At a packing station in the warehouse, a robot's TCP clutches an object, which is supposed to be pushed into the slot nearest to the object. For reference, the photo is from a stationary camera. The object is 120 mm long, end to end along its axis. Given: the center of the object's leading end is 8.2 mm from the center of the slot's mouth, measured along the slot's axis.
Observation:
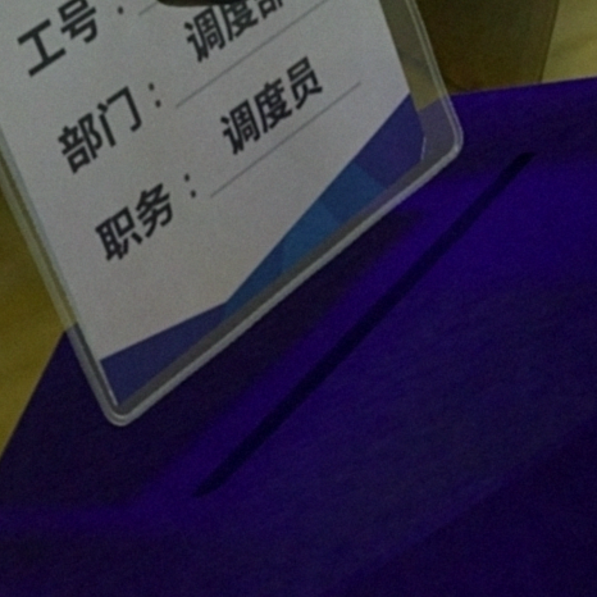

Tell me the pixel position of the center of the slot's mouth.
(377, 312)

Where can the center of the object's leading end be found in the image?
(302, 284)

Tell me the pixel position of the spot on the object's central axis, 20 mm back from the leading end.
(250, 153)

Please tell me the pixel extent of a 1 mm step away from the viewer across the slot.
2.9

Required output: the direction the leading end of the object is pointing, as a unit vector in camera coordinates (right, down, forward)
[0.31, 0.87, 0.39]

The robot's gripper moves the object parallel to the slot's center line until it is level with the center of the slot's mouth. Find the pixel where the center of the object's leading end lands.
(330, 333)

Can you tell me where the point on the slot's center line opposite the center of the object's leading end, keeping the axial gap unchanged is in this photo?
(349, 263)
